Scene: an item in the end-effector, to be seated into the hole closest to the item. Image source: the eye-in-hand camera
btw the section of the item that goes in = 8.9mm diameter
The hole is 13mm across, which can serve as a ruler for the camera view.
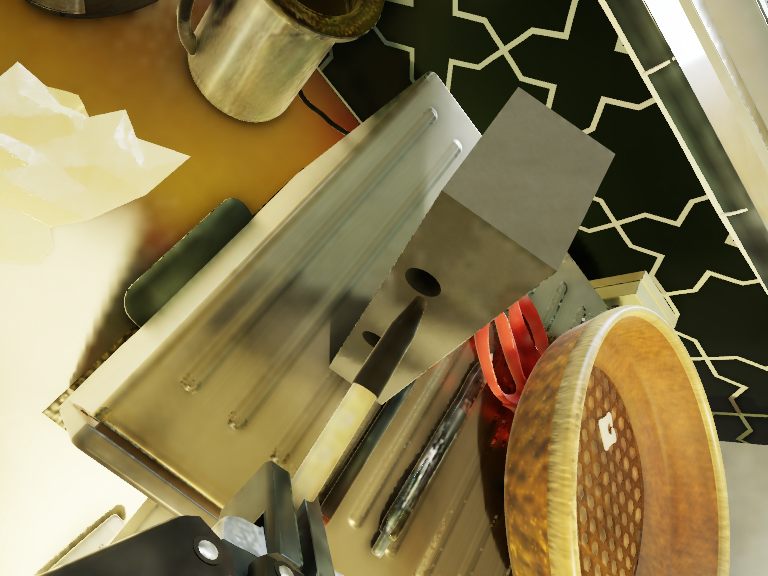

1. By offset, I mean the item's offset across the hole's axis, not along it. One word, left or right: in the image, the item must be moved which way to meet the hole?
left
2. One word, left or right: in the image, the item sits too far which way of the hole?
right
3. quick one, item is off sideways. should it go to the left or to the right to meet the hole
to the left
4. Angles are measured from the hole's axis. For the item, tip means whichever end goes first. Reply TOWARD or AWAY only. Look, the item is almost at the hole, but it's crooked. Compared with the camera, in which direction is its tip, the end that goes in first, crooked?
TOWARD
